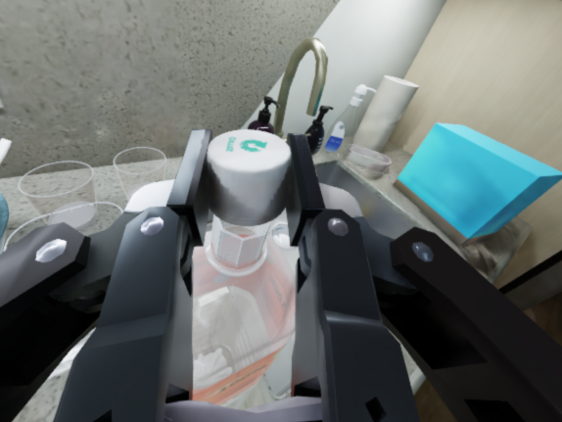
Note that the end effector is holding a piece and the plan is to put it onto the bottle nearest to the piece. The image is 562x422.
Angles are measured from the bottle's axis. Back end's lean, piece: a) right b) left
b
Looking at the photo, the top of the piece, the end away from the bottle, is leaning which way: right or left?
left
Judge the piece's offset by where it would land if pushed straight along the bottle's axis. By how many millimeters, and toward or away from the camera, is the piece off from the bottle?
3.4 mm toward the camera.
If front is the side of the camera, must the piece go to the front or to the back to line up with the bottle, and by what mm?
To the back, 3.4 mm.
